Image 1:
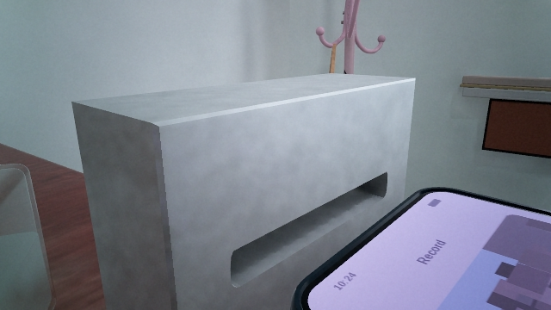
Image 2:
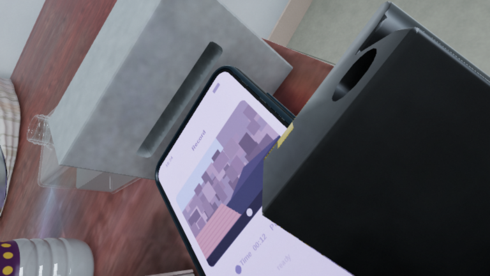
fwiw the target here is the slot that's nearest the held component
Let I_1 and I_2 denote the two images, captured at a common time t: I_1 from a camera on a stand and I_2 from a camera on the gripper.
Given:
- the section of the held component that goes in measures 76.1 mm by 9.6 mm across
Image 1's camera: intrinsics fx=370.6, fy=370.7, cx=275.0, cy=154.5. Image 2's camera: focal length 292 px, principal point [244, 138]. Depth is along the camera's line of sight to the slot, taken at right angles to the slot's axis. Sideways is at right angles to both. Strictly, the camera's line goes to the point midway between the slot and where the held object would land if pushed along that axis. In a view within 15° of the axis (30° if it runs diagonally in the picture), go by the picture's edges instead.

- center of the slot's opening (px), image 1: [327, 218]
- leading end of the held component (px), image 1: [365, 240]
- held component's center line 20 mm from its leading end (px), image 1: [437, 268]
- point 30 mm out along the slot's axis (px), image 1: [424, 254]
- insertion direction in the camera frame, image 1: [-0.73, -0.19, 0.66]
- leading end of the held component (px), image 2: [189, 120]
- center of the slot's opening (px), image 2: [178, 103]
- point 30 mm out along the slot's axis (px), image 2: [203, 134]
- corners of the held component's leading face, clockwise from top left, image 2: [215, 65], [228, 72], [167, 167], [153, 165]
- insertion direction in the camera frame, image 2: [-0.54, -0.58, 0.60]
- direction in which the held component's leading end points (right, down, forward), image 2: [-0.52, -0.60, 0.61]
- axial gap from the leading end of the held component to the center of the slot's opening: 14.3 mm
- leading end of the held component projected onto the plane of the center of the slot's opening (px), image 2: [178, 106]
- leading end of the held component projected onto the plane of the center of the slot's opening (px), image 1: [324, 224]
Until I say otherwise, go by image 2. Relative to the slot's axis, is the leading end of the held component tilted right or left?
right
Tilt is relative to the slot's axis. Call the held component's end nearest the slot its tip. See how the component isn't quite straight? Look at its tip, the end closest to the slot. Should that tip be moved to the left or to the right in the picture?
Left
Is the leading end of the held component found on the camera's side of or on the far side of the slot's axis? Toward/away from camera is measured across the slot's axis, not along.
far side
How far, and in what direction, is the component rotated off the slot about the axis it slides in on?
4.7 degrees counterclockwise
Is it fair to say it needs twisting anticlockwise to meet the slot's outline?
No
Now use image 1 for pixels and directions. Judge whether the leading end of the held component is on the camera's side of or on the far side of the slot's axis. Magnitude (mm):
0.5 mm to the camera's side
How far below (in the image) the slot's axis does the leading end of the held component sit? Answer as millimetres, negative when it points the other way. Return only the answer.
+2.0
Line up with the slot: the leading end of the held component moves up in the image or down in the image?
up
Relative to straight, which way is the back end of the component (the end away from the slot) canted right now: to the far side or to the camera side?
Camera side
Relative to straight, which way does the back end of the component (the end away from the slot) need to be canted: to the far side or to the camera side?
Far side
